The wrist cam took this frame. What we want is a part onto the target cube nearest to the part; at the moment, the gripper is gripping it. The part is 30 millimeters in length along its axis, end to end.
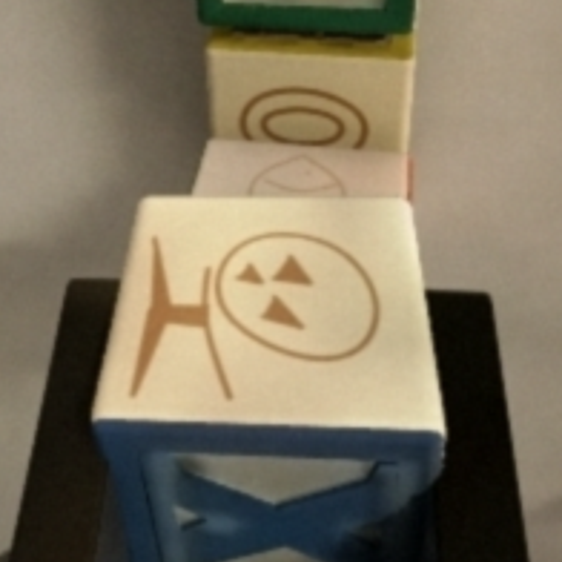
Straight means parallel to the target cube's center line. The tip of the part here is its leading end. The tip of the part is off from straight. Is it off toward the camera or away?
away
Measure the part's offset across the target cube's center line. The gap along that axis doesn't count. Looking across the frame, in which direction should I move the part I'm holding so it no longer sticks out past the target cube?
To the left.
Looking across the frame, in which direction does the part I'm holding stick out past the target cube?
To the right.
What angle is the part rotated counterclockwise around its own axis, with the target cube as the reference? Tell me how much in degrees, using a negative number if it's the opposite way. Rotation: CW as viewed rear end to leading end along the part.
+1
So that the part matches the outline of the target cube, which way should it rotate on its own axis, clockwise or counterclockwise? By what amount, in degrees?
1 degree clockwise
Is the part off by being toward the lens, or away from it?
Away from the lens, 4.6 mm.
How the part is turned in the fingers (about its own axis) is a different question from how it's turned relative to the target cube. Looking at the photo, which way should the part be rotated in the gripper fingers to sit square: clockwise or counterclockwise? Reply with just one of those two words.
clockwise
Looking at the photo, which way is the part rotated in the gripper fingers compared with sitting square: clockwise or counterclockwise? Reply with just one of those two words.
counterclockwise
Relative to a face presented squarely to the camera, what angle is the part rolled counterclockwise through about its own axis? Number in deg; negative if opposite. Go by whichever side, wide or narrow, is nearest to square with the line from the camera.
+4
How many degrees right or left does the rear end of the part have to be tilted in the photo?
6° left.
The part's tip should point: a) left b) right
b
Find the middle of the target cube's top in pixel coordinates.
[306, 97]
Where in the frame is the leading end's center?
[276, 287]
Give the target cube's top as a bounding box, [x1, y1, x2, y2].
[201, 45, 415, 148]
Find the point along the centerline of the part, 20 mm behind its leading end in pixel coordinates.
[271, 431]
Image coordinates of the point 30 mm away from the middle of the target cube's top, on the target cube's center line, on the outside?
[278, 239]
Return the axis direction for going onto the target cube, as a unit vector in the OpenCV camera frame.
[0.21, -0.58, 0.79]
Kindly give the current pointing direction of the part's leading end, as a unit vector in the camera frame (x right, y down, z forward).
[0.11, -0.57, 0.81]
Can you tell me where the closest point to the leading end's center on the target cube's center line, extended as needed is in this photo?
[274, 258]
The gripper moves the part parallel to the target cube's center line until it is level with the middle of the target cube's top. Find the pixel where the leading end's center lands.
[307, 123]
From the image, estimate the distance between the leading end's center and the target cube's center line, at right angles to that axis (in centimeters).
0.47
